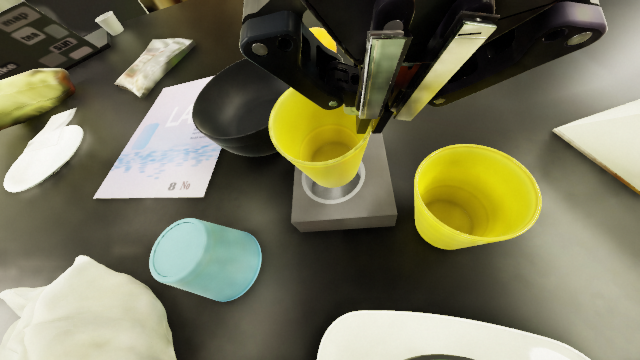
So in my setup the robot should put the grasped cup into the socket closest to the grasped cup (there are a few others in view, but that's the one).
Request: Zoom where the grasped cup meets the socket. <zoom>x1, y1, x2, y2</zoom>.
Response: <zoom>240, 80, 420, 260</zoom>
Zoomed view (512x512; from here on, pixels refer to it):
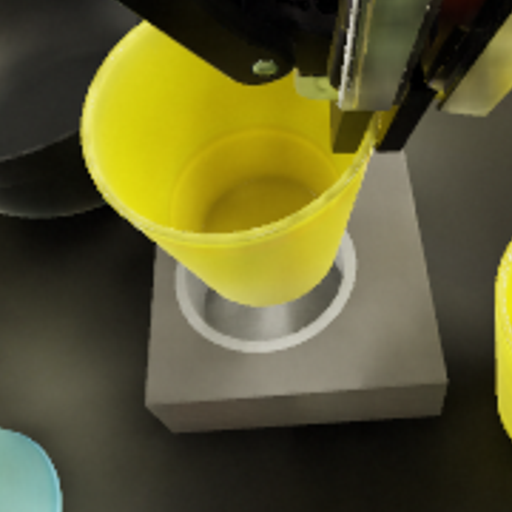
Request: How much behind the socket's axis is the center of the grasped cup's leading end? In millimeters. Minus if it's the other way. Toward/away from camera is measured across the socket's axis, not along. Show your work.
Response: Bottom at [265, 239], socket at [262, 267]
Gap along the axis ≈ 14.1 mm
Pushed straight in, it lands at [271, 258]
Its miss has a component of 6.1 px away from the viewer
Scale that way ≈ 2.11 px/mm
Offset = 6.1 / 2.11 = 2.9 mm
So: 2.9
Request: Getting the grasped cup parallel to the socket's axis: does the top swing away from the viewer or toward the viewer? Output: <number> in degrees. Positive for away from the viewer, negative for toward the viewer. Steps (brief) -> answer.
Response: If it were straight, the grasped cup would be seen about 35° from end-on
It's seen about 26° from end-on
Its top leans 35 - 26 = 9° toward the viewer, so its bottom points away from the viewer
So: 9
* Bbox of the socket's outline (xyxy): [185, 203, 344, 340]
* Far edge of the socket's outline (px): [243, 207]
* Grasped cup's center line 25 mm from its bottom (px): [256, 208]
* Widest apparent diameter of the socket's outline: 161 px
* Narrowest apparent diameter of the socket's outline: 135 px
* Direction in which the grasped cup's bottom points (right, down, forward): [0.18, 0.35, 0.92]
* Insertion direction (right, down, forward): [0.22, 0.49, 0.84]
